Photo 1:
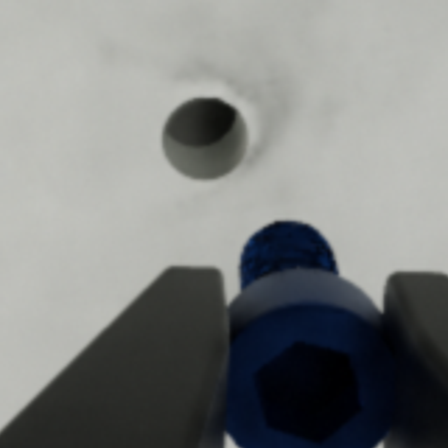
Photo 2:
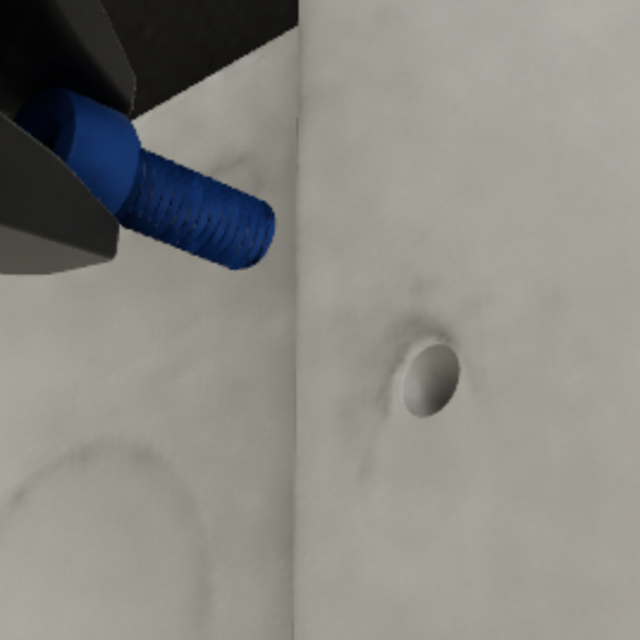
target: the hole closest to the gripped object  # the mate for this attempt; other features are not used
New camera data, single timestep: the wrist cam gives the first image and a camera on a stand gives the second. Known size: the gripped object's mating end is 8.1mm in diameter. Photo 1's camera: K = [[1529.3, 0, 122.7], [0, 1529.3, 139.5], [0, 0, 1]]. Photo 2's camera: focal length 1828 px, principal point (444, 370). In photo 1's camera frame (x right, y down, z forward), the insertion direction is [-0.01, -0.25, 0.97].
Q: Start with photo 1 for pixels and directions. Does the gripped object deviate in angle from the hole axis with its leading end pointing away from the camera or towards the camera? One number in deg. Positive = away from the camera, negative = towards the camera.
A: 2

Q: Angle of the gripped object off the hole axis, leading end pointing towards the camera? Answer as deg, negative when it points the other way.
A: -2

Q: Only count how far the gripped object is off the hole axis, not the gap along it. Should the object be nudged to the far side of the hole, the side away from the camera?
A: No

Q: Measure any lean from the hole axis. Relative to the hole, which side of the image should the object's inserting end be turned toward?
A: Left

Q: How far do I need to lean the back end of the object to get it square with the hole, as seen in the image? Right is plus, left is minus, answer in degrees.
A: 3°

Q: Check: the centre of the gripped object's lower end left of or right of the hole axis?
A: Right

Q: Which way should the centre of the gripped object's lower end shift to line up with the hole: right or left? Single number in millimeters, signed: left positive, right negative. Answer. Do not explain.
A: 3.8

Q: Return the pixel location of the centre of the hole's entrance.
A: (205, 138)

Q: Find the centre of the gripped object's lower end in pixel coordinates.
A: (286, 264)

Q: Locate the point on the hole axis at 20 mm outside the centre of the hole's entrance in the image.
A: (219, 191)

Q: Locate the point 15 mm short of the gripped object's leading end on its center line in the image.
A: (297, 325)

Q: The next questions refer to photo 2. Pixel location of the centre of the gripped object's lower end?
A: (249, 236)

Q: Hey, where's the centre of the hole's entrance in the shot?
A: (429, 380)

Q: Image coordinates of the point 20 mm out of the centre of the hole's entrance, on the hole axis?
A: (312, 324)

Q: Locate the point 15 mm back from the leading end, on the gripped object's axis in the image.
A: (139, 190)

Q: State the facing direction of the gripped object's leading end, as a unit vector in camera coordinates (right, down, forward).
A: [0.66, 0.26, 0.70]

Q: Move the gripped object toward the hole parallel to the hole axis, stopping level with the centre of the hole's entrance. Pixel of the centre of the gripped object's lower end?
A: (449, 338)

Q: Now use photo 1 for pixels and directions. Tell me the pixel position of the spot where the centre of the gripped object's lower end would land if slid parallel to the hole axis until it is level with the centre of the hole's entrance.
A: (250, 163)
